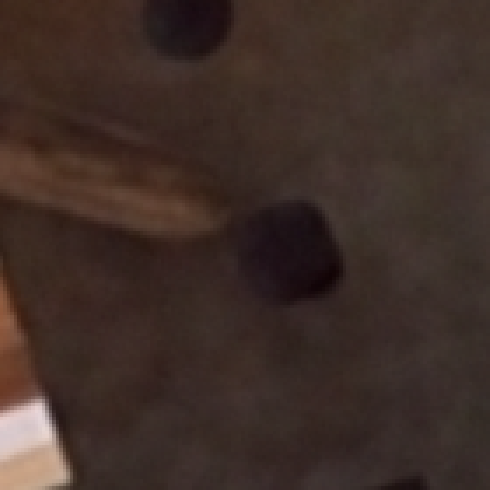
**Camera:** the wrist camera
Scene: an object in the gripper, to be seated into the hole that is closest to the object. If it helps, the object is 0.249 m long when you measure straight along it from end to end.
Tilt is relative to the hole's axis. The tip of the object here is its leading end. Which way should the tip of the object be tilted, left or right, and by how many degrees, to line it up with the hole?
Left, 2 degrees
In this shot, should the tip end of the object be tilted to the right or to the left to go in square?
It should be tilted to the left.
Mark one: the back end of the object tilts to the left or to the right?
left
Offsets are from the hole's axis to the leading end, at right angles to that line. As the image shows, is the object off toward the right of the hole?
No
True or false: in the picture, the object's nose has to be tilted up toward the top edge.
False
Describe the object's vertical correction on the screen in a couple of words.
Move it down
